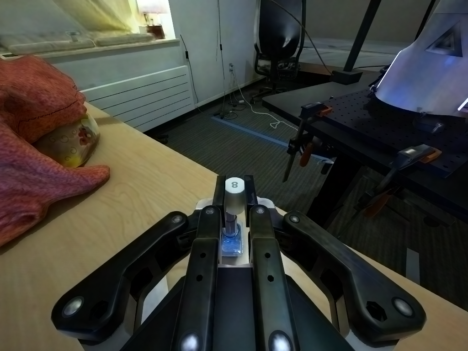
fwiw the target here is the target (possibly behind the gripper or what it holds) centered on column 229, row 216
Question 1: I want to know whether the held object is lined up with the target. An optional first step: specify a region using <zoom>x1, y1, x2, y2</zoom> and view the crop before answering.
<zoom>180, 160, 280, 260</zoom>
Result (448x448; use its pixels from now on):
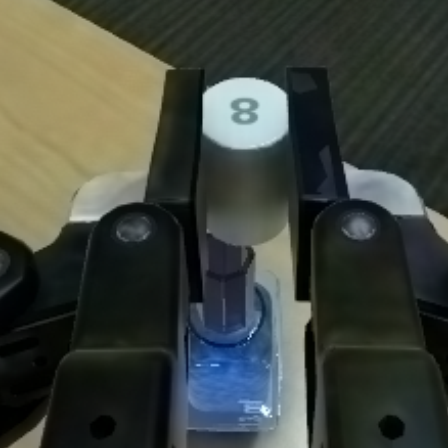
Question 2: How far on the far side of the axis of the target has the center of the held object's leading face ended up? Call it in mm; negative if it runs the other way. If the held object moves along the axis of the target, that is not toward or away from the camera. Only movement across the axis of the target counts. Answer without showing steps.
-2.4
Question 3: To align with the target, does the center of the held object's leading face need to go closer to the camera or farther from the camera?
Farther
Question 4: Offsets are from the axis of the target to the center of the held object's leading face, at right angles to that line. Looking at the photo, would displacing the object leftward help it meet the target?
Yes
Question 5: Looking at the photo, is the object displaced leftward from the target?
No
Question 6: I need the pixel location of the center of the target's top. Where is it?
(223, 253)
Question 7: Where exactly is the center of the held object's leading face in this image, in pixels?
(245, 207)
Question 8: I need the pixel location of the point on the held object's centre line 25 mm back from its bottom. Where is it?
(245, 120)
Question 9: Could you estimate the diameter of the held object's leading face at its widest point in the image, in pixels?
91 px
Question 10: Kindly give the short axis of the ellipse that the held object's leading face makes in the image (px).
75 px
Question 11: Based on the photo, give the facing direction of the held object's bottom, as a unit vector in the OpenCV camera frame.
[0.01, 0.72, 0.69]
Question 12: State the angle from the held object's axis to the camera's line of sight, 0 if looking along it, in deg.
35.8°
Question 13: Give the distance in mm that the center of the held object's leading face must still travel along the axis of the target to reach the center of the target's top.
20.1 mm
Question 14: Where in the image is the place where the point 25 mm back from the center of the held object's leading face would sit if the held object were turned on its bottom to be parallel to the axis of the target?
(245, 122)
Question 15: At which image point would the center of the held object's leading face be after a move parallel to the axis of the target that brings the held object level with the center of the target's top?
(245, 262)
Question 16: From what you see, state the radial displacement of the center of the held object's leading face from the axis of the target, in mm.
5.3 mm
